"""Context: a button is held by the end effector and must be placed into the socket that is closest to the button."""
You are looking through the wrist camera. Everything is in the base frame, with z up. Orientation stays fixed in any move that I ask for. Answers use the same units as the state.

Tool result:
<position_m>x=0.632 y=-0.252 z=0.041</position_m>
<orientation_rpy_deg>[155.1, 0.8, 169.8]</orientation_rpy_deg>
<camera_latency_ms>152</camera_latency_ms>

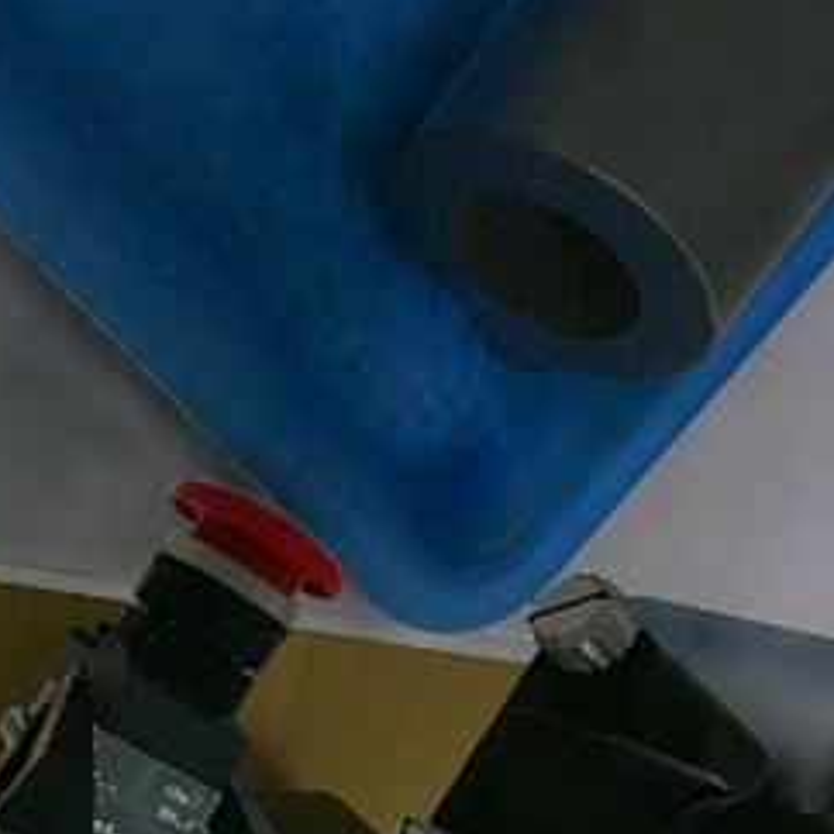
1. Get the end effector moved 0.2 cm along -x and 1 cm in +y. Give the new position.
x=0.630 y=-0.242 z=0.041
